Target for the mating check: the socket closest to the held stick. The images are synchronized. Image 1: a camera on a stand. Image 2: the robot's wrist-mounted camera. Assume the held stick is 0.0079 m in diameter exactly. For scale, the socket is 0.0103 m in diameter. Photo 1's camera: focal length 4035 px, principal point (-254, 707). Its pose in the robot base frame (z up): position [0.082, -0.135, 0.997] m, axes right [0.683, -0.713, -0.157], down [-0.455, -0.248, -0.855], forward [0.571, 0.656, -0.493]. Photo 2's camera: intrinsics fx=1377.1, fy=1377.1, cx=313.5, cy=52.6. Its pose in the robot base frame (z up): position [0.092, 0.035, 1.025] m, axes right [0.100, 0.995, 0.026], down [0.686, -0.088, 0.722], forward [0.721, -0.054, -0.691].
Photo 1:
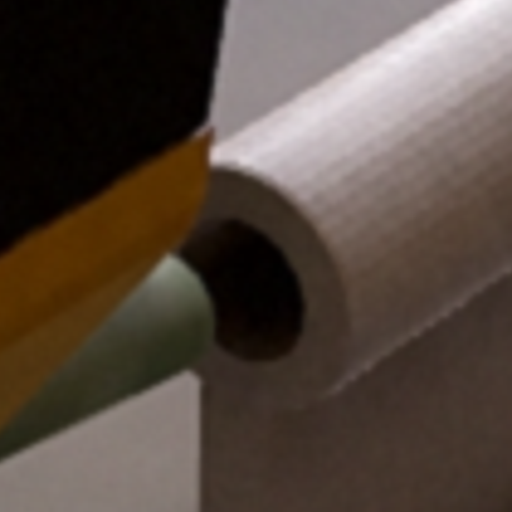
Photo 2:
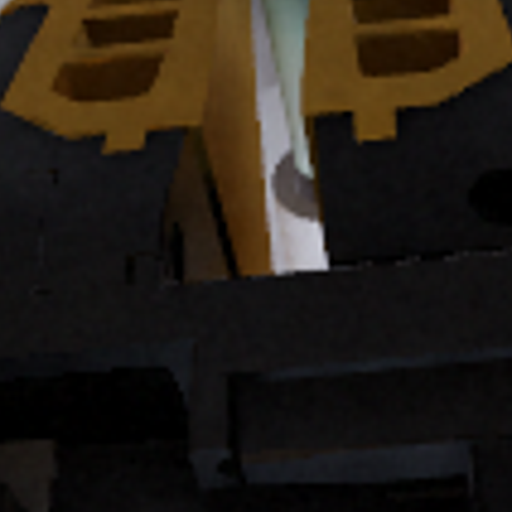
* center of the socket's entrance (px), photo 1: (241, 290)
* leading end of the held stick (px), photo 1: (166, 312)
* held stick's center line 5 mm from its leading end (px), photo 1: (117, 335)
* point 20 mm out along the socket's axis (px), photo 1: (47, 415)
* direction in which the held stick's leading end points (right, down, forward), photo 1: [0.69, -0.36, 0.62]
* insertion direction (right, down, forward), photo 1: [0.68, -0.45, 0.57]
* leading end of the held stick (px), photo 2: (319, 156)
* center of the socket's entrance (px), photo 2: (325, 177)
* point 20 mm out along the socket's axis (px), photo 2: (313, 96)
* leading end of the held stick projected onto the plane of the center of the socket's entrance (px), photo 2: (324, 187)
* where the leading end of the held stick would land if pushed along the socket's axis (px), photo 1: (241, 264)
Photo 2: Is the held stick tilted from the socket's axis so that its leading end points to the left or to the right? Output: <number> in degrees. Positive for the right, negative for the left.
1
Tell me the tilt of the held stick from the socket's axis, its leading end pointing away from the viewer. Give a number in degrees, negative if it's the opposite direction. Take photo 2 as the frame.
6
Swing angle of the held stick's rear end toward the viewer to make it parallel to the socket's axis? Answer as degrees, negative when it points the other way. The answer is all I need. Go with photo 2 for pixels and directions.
-6
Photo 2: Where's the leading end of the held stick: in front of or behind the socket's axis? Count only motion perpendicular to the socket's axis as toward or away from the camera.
in front
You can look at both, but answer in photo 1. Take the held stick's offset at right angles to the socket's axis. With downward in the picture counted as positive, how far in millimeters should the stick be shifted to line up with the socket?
+1.5 mm
